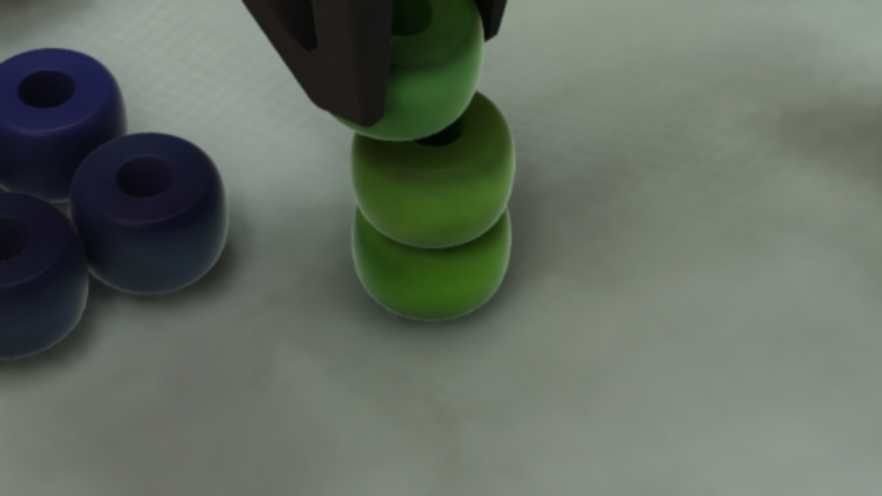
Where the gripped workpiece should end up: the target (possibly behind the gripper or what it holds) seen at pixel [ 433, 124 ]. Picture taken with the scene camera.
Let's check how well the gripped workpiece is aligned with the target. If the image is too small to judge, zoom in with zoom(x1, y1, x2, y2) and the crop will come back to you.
zoom(220, 0, 580, 360)
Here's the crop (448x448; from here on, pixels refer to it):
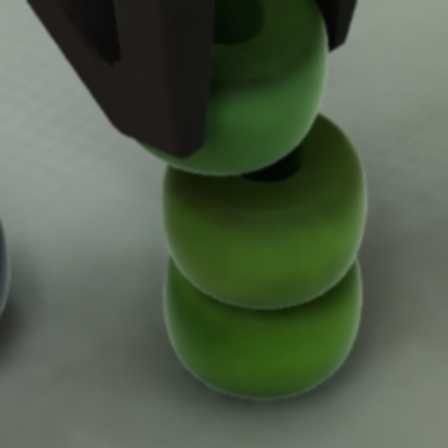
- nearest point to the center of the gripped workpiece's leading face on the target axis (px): (267, 108)
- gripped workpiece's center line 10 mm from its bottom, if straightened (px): (215, 53)
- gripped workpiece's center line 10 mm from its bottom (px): (219, 58)
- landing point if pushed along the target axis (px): (213, 155)
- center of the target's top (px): (265, 155)
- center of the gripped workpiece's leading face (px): (214, 109)
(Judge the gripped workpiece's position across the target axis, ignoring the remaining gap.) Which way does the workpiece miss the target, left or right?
left
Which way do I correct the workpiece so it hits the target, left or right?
right
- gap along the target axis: 9 mm
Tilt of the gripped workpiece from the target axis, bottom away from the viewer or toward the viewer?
away
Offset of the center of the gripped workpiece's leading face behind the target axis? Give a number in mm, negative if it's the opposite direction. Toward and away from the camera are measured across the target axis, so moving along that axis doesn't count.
0
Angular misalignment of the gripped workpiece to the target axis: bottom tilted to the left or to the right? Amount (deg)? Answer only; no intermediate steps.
left, 3.3 degrees
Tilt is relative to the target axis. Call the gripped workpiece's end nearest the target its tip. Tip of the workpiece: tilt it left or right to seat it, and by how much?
Right by 3.3°
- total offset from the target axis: 7 mm
